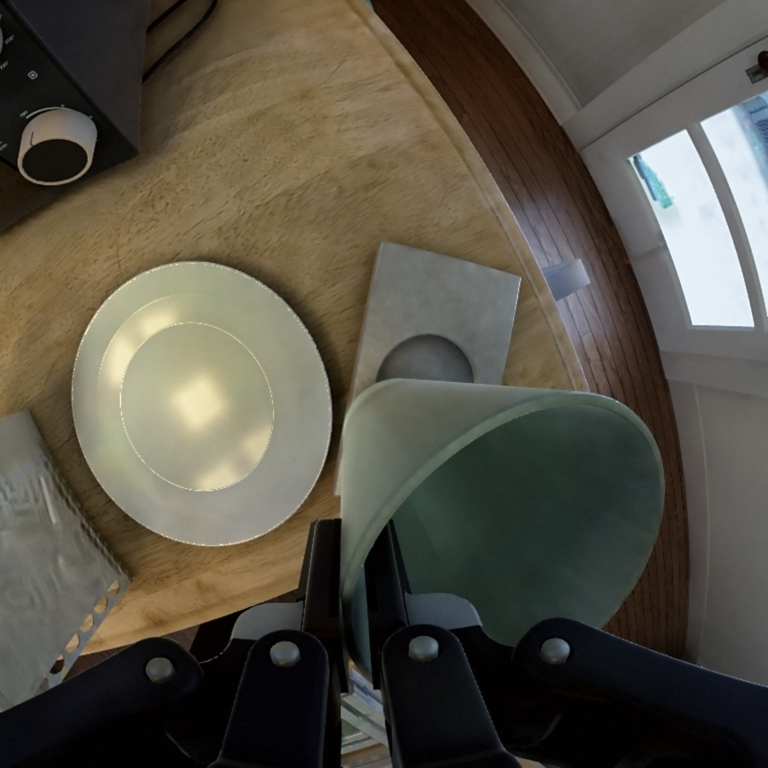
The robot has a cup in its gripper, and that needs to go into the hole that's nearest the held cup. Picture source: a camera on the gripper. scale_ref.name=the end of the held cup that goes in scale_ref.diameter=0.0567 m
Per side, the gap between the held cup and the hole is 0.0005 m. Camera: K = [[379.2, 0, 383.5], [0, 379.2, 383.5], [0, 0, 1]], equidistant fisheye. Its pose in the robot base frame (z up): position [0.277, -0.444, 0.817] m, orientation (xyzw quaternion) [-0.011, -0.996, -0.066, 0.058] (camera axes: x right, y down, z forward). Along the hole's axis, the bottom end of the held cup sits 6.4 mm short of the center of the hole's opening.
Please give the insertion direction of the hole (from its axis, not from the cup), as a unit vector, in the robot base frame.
[0.00, 0.00, -1.00]
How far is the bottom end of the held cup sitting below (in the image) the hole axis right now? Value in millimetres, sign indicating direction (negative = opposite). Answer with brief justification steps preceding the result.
Leading end at [395, 430], hole at [429, 388]
Gap along the axis ≈ 6.4 mm
Pushed straight in, it lands at [394, 427]
Its miss has a component of 38.2 px toward the bottom of the picture
Scale that way ≈ 1.86 px/mm
Offset = 38.2 / 1.86 = 20.5 mm
Answer: 20.5
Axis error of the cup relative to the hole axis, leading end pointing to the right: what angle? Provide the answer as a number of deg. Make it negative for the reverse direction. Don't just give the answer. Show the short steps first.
Leading end at [395, 430]
50 mm back along its center line: [427, 465]
If it were straight, that would be at [415, 462]
The difference has a component of 12.9 px to the right
At about 2.52 px/mm, that's 12.9 / 2.52 = 5.1 mm
Its rear end leans asin(5.1 / 50) = 6° that way, so its leading end points to the left
Answer: -6
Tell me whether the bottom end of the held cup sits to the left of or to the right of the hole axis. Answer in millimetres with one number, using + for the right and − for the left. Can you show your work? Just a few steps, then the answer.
Leading end at [395, 430], hole at [429, 388]
Gap along the axis ≈ 6.4 mm
Pushed straight in, it lands at [394, 427]
Its miss has a component of 34.8 px to the left
Scale that way ≈ 1.86 px/mm
Offset = 34.8 / 1.86 = 18.7 mm
Answer: -18.7
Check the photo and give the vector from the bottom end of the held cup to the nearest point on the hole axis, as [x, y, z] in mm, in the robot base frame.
[-19.0, -20.3, 0.0]
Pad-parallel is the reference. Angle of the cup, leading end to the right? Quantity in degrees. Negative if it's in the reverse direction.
-8
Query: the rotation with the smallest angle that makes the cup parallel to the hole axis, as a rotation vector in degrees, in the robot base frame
[2, 6, 0]
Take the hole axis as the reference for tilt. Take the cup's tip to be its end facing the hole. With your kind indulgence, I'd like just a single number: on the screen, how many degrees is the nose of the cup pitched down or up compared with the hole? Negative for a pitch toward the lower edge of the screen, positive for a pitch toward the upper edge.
+2°
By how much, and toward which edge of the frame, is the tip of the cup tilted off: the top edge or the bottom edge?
2° toward the top edge
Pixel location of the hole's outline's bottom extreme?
[428, 441]
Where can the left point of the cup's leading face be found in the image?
[343, 433]
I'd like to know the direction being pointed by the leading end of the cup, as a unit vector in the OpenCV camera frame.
[-0.22, -0.16, 0.96]
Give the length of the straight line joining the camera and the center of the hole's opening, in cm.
20.1 cm
